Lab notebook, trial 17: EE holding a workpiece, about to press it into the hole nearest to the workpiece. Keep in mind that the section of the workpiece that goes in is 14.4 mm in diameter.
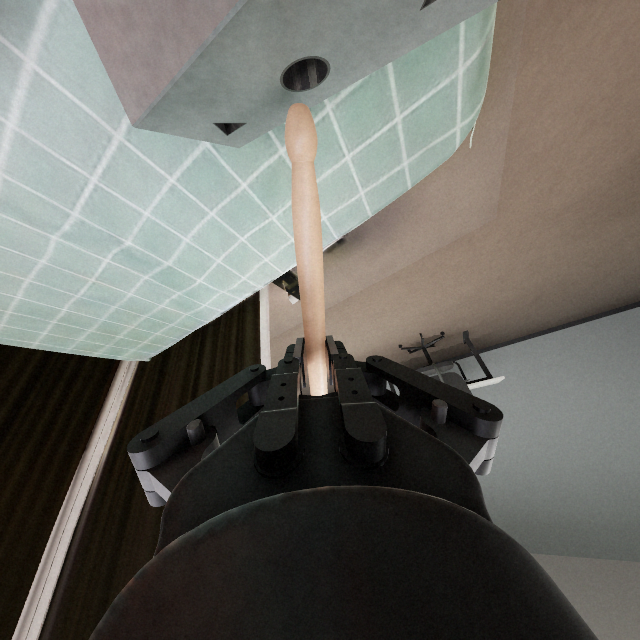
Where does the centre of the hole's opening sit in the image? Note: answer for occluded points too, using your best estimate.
[305, 76]

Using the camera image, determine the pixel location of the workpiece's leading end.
[298, 105]

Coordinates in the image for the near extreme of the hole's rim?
[303, 59]

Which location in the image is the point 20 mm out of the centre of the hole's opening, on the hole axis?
[315, 143]

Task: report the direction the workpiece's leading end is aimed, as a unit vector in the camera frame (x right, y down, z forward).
[-0.04, -0.84, -0.55]

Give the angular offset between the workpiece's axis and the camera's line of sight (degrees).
75 deg

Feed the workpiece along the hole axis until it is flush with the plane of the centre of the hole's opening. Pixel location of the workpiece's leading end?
[294, 82]

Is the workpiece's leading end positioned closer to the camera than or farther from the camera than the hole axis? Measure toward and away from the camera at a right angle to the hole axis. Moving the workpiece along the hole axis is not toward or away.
Farther

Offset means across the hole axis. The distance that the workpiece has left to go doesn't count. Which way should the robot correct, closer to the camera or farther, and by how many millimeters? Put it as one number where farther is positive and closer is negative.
-2.2 mm

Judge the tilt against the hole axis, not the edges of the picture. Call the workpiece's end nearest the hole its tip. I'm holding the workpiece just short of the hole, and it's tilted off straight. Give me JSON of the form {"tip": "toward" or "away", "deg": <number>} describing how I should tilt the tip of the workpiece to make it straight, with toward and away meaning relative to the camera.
{"tip": "away", "deg": 6}

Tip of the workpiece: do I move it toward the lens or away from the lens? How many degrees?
Away from the lens, 6°

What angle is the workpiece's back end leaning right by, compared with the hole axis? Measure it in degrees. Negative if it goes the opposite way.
-8

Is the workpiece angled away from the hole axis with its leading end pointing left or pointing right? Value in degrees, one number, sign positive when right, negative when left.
8

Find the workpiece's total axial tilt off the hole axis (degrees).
10 deg
